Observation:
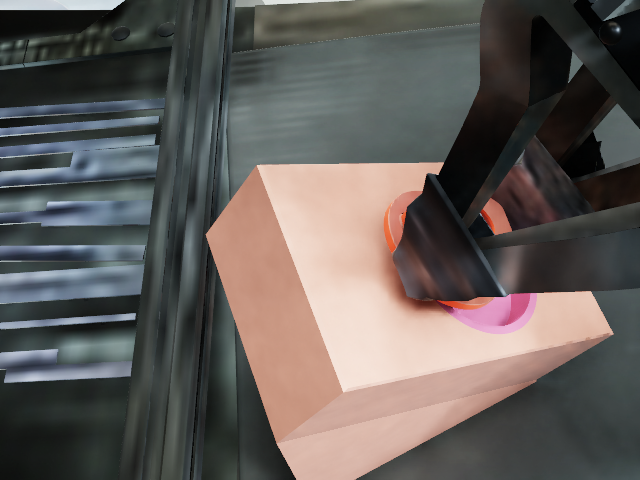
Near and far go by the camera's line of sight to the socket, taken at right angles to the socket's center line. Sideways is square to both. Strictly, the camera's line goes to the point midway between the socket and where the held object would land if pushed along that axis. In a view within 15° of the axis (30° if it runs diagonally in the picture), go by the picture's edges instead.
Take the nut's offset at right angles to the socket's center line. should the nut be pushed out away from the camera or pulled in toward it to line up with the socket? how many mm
pushed out away from the camera, 14.9 mm
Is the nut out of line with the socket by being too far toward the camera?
Yes
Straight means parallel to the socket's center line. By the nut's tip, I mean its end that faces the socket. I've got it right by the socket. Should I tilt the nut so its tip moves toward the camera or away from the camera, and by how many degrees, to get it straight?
Tip away from the camera, 5°
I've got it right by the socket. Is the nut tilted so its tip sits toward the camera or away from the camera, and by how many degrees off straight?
Tip toward the camera, 5°
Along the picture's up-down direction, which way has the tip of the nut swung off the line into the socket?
Downward
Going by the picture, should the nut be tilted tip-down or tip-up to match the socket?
tip-up
